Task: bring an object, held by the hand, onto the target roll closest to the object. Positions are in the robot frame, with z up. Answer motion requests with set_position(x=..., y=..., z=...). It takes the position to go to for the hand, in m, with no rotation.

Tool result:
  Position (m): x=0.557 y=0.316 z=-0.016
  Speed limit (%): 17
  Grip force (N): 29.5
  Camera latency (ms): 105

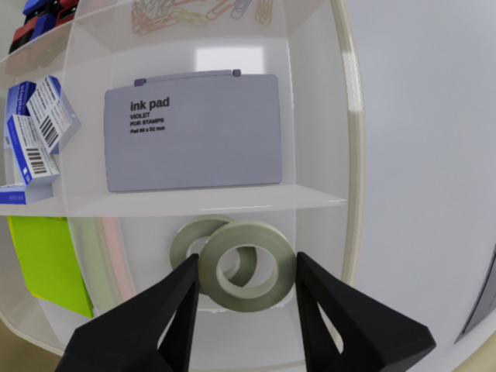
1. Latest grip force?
29.5 N
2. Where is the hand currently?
x=0.557 y=0.316 z=-0.016
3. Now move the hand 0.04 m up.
set_position(x=0.557, y=0.316, z=0.024)
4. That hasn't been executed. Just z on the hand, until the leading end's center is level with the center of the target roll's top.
set_position(x=0.557, y=0.316, z=-0.023)
